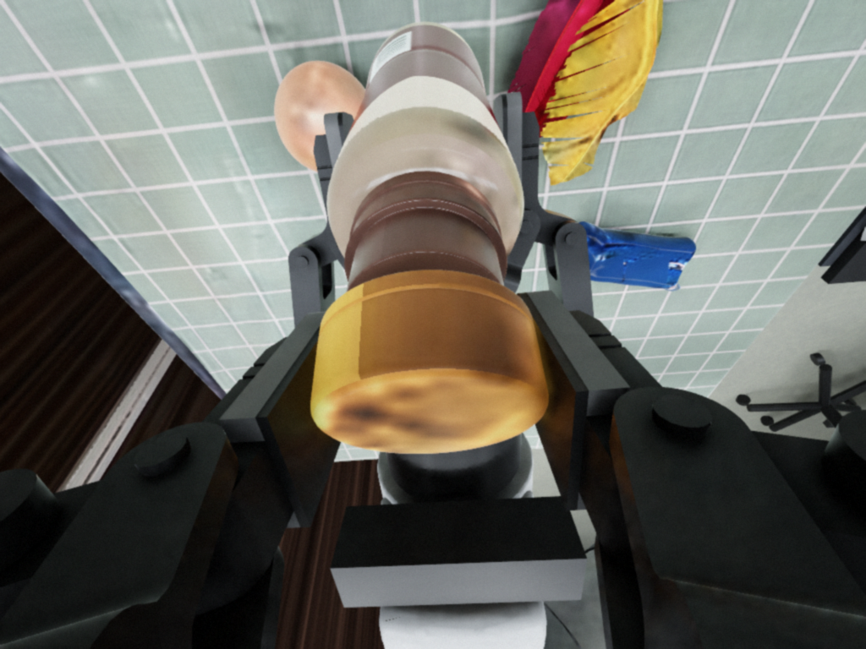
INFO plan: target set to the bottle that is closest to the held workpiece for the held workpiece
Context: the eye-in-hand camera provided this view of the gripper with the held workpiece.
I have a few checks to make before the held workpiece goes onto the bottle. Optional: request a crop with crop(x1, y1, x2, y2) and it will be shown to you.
crop(280, 140, 620, 480)
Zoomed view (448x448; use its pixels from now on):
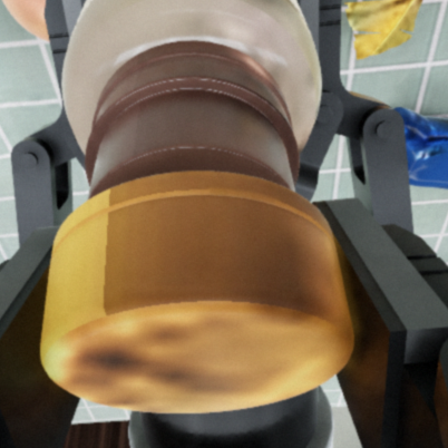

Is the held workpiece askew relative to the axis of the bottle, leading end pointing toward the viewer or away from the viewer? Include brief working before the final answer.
Leading end at [194, 263]
10 mm back along its center line: [197, 326]
If it were straight, that would be at [195, 320]
The difference has a component of 6.9 px away from the viewer
At about 4.29 px/mm, that's 6.9 / 4.29 = 1.6 mm
Its rear end leans asin(1.6 / 10) = 9° that way, so its leading end points toward the viewer
Final answer: toward

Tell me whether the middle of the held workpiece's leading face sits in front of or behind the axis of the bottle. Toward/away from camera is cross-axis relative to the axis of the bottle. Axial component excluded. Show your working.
Leading end at [194, 263], bottle at [192, 235]
Gap along the axis ≈ 7.8 mm
Pushed straight on, it lands at [193, 225]
Its miss has a component of 10.0 px toward the viewer
Scale that way ≈ 4.47 px/mm
Offset = 10.0 / 4.47 = 2.2 mm
Final answer: in front

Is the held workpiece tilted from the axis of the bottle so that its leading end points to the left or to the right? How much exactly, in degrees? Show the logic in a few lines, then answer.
Leading end at [194, 263]
10 mm back along its center line: [197, 326]
If it were straight, that would be at [195, 320]
The difference has a component of 1.7 px to the right
At about 7.55 px/mm, that's 1.7 / 7.55 = 0.2 mm
Its rear end leans asin(0.2 / 10) = 1° that way, so its leading end points to the left
Final answer: left, 1°
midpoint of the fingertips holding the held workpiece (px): [200, 279]
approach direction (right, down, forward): [-0.02, -0.72, 0.69]
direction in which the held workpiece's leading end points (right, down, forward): [-0.05, -0.82, 0.56]
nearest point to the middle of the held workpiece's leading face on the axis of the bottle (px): [193, 273]
